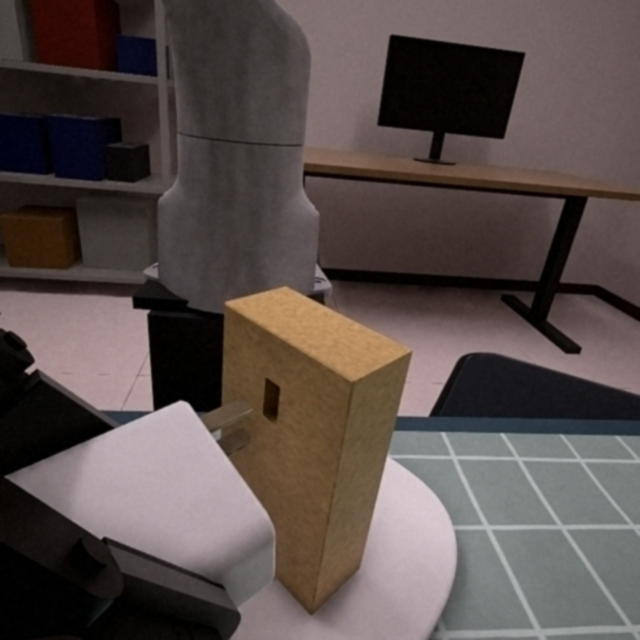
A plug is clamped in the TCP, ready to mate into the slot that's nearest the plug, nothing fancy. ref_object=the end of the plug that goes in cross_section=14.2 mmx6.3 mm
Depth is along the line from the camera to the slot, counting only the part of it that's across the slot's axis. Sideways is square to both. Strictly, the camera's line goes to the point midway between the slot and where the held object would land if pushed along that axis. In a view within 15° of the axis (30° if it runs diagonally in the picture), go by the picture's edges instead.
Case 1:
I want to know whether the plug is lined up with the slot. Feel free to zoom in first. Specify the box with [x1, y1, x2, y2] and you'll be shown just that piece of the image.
[0, 280, 360, 640]
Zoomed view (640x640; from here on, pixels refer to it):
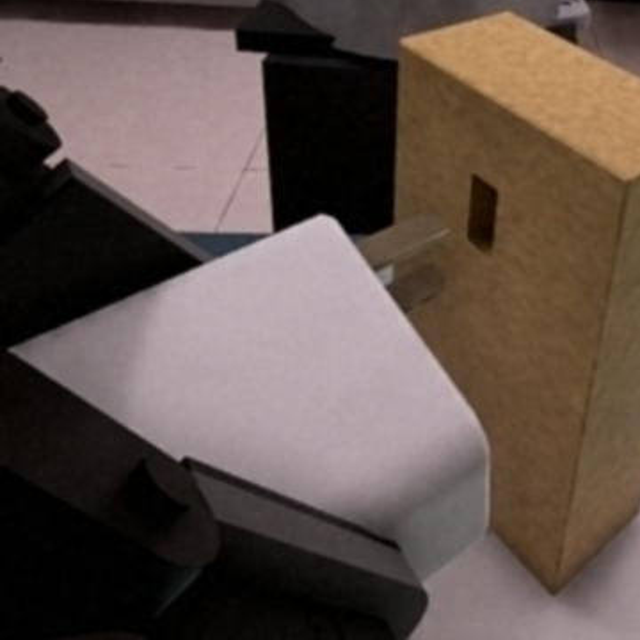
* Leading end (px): (442, 248)
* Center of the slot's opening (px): (481, 215)
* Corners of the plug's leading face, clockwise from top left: (431, 206), (451, 230), (453, 290), (433, 265)
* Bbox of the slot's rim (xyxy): [466, 172, 498, 259]
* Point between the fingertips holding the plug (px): (242, 466)
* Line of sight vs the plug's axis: 70.8 degrees
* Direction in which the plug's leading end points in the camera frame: [0.79, -0.31, 0.53]
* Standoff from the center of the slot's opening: 13.1 mm
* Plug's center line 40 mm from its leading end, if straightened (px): (194, 370)
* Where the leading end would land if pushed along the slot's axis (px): (502, 219)

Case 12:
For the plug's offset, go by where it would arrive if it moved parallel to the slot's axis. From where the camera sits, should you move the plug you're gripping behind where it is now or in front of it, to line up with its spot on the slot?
Behind

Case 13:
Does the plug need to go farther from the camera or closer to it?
Farther from the camera, by 5.2 mm.

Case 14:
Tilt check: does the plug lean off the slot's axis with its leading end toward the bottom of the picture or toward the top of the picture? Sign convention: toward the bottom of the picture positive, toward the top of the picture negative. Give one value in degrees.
-0.3

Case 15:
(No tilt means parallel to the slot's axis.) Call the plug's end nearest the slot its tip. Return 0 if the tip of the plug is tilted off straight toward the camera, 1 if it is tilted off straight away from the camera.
0

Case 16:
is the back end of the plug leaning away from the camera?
yes

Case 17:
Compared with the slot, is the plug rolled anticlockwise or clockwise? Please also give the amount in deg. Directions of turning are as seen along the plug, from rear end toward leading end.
Clockwise, 5.1 degrees
